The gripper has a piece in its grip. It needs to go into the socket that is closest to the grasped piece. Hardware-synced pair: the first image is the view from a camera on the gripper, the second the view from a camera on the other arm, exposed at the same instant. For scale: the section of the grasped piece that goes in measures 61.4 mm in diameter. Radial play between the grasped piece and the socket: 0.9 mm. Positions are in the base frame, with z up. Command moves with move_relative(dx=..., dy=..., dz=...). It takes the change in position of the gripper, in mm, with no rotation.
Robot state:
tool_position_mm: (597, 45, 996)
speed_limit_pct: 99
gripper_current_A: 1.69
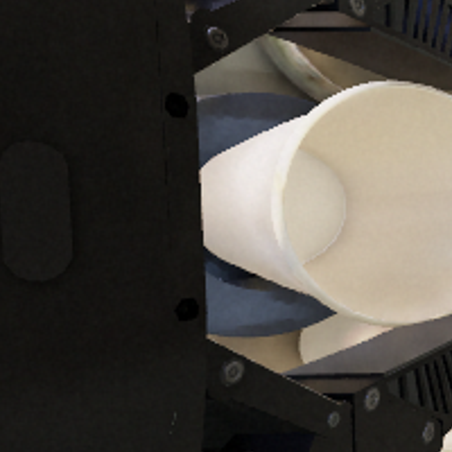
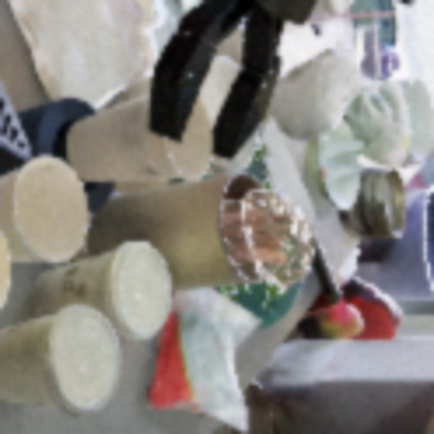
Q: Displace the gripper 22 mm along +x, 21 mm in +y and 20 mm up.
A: move_relative(dx=22, dy=21, dz=20)
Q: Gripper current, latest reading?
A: 1.69 A
